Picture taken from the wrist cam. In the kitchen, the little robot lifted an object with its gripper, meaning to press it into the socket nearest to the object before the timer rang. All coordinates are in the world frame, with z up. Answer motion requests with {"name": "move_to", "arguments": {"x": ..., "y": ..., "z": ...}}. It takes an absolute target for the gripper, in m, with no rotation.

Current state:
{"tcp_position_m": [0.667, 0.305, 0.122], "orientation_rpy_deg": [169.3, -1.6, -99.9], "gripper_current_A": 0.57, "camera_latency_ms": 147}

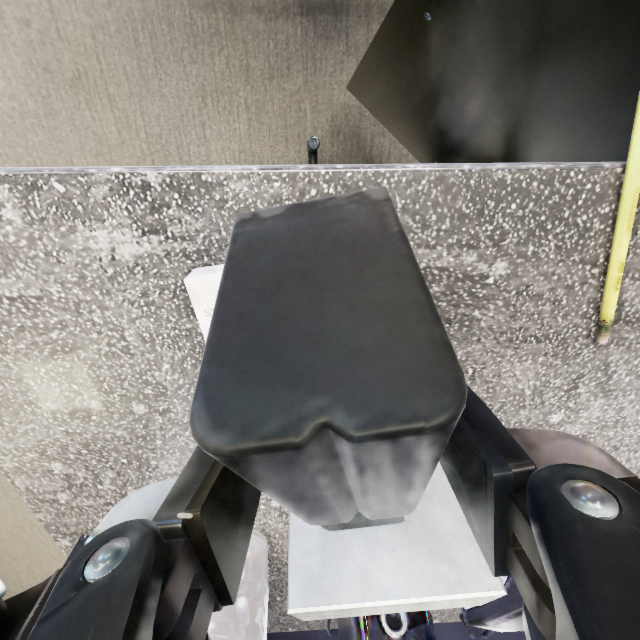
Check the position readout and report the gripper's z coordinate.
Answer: 0.122 m
